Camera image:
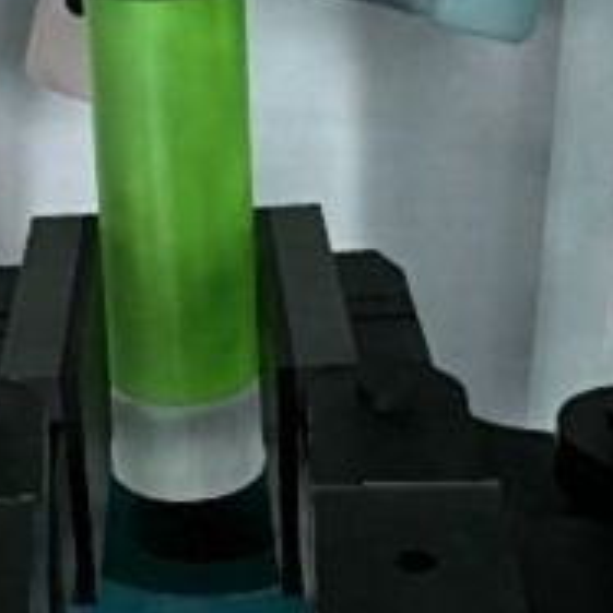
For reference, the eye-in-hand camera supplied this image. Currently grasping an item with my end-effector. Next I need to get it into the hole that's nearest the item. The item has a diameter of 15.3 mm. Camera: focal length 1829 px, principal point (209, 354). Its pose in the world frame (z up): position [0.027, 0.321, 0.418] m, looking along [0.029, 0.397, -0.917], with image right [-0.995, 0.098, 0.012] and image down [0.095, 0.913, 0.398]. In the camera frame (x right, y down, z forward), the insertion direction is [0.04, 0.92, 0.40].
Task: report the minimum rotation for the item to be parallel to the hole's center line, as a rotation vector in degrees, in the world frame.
[0, 0, 0]
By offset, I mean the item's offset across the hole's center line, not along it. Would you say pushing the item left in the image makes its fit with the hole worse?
Yes
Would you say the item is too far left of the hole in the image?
Yes
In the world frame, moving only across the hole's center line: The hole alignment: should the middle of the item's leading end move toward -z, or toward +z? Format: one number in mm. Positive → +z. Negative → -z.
3.9
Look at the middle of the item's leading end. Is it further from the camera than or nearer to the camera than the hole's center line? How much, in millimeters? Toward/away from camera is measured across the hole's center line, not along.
Further, 3.9 mm
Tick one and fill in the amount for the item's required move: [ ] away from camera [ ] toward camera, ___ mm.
Toward camera, 3.9 mm
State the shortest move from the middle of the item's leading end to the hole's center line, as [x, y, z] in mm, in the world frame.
[-1.9, 0.1, 3.9]
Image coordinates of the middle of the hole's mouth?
(209, 520)
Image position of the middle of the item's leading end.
(189, 467)
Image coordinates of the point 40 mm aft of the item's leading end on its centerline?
(169, 83)
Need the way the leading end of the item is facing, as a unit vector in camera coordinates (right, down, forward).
[0.04, 0.91, 0.41]
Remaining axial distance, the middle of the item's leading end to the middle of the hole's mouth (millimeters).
4.1 mm
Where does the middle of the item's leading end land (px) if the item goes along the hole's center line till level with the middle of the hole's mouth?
(190, 502)
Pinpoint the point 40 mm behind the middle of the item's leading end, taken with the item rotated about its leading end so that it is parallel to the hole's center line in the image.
(170, 82)
